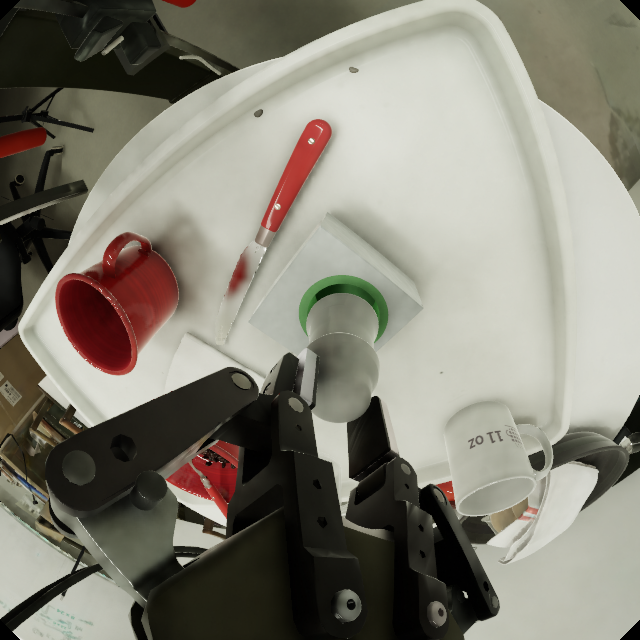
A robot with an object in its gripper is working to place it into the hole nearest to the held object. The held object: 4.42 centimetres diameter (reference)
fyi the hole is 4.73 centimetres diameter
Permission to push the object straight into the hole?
Not yet. Swing the object's tail end 5 deg away from the camera, pivoting on its leading end. Then push it straight in.

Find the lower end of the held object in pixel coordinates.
[342, 325]

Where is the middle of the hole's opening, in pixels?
[343, 316]

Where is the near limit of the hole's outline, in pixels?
[346, 283]

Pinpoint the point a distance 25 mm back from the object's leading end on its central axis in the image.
[341, 346]

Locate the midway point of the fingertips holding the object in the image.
[335, 386]

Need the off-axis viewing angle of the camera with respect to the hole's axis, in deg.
30 deg

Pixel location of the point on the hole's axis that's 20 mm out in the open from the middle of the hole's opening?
[341, 333]

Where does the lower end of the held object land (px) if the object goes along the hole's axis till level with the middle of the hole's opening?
[343, 316]
